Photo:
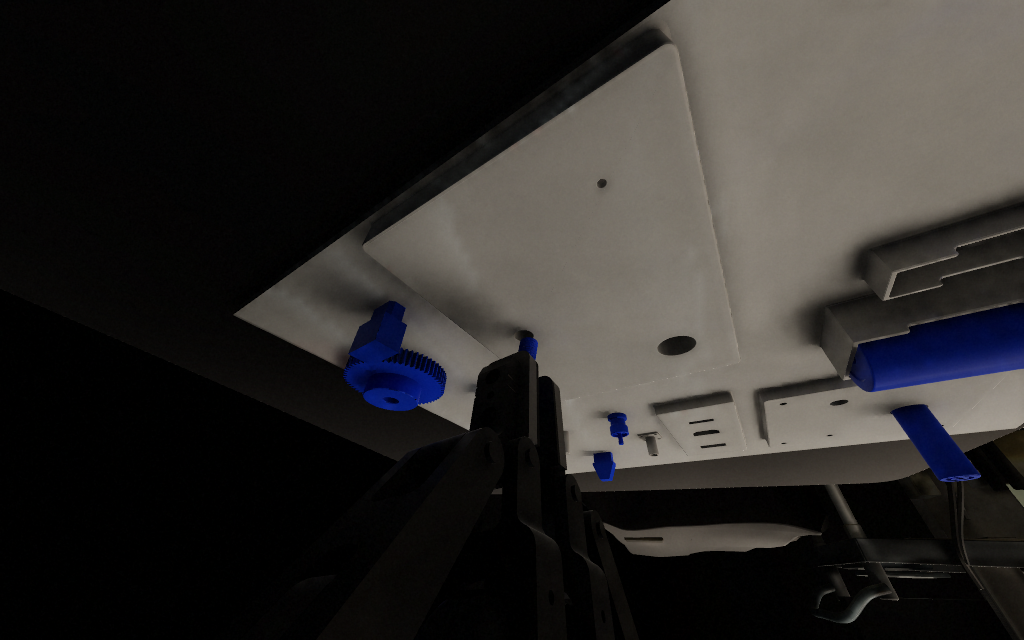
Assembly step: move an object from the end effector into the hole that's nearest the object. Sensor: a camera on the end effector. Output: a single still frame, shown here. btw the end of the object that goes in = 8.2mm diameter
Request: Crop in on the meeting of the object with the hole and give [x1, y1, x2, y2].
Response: [480, 280, 580, 380]
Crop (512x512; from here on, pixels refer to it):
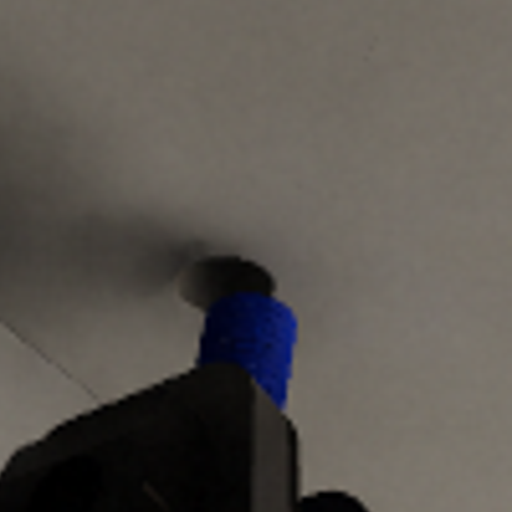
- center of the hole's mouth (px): [224, 287]
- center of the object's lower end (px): [251, 321]
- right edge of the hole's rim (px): [273, 288]
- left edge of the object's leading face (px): [205, 315]
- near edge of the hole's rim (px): [224, 258]
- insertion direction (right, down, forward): [0.04, -0.79, 0.61]
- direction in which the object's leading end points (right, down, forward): [0.18, -0.73, 0.66]
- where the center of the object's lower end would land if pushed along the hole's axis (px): [251, 271]
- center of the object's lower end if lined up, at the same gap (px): [223, 336]
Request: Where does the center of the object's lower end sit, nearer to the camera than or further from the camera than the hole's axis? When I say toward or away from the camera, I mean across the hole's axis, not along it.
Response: nearer
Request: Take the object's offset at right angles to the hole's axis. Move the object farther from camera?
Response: Yes
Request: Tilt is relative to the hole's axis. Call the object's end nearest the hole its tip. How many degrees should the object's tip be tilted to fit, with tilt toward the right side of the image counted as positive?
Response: -8°
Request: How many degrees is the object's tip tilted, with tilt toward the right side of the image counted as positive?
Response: 8°
